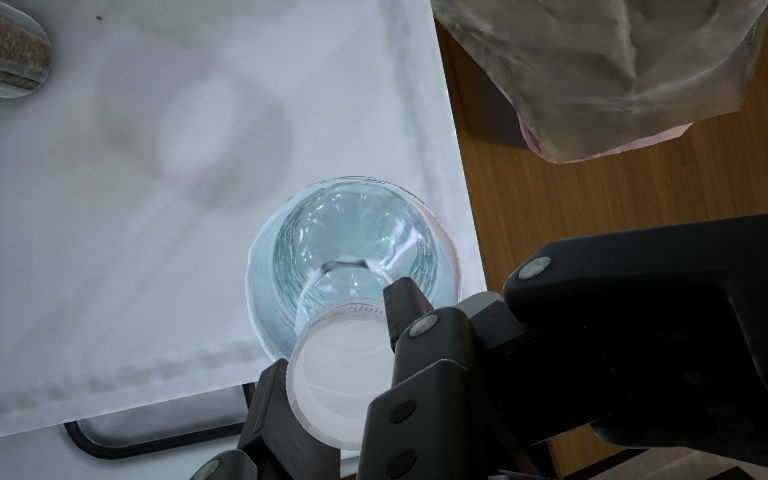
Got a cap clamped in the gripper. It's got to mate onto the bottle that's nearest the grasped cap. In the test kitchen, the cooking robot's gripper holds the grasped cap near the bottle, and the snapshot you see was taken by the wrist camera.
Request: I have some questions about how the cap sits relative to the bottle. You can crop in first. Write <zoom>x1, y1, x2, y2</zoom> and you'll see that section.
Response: <zoom>150, 190, 440, 480</zoom>
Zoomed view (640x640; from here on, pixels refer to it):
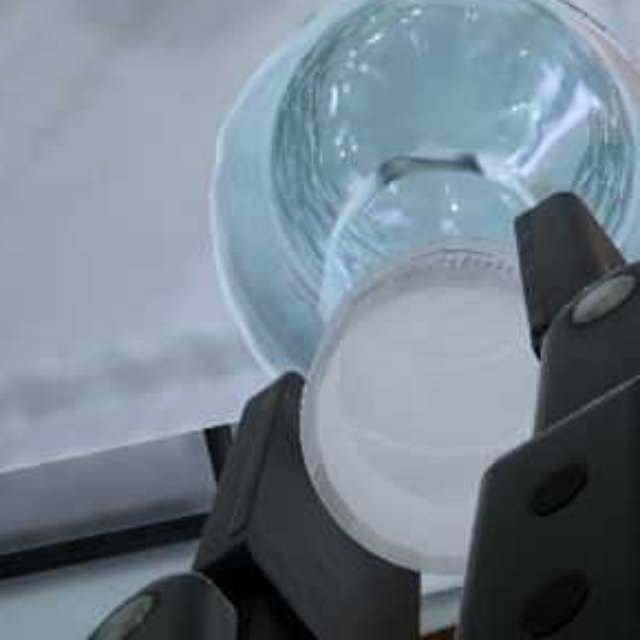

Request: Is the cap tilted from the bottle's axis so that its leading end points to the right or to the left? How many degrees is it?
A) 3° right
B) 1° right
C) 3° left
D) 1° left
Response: A

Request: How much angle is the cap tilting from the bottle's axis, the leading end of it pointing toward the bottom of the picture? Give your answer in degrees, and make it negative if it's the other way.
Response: 1

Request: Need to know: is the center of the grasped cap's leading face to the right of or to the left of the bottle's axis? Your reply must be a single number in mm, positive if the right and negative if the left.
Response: 1.9

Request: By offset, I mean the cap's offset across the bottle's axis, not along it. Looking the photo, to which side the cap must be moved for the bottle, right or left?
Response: Left

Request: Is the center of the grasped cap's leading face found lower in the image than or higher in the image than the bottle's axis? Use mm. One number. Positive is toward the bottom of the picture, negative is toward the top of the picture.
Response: 7.9

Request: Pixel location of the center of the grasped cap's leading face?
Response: [462, 384]

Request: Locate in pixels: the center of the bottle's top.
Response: [443, 289]

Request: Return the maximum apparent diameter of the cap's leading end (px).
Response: 297

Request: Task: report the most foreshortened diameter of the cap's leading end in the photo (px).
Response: 289

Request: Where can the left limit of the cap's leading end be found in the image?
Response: [314, 383]

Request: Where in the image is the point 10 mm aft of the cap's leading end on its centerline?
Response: [455, 413]

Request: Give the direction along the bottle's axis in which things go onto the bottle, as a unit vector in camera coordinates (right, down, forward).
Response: [-0.04, -0.10, 0.99]

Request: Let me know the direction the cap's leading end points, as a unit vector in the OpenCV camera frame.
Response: [0.02, -0.08, 1.00]

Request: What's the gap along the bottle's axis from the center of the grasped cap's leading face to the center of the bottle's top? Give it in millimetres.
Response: Can't tell exactly when looking along the axis: roughly 1 to 17 mm. A side view would settle it.

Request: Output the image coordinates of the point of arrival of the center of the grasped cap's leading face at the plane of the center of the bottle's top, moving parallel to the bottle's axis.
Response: [462, 367]
